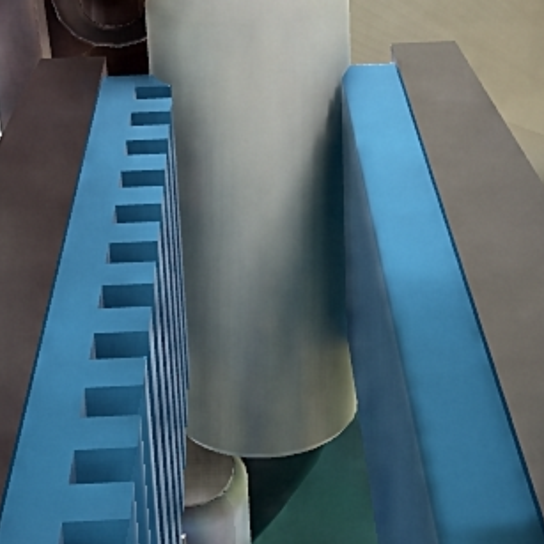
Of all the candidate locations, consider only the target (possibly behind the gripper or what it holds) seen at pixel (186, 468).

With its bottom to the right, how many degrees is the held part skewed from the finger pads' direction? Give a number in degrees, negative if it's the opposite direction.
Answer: 0

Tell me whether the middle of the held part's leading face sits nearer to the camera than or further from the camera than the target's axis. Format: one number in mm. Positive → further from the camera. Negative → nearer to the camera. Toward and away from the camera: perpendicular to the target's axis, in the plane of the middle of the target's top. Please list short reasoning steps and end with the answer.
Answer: Bottom at [265, 413], target at [186, 468]
Gap along the axis ≈ 4.2 mm
Pushed straight on, it lands at [267, 460]
Its miss has a component of 1.8 px further from the camera
Scale that way ≈ 12.32 px/mm
Offset = 1.8 / 12.32 = 0.1 mm
Final answer: 0.1

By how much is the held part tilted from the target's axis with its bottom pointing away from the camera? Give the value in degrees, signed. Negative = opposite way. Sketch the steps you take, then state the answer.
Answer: If it were straight, the held part would be seen about 43° from end-on
It's seen about 61° from end-on
Its back end leans 61 - 43 = 18° further from the camera, so its bottom points nearer to the camera
Final answer: -18
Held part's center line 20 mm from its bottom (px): [251, 95]
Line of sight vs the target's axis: 42°
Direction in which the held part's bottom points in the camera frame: [0.03, 0.93, 0.38]
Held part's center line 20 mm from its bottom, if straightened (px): [254, 147]
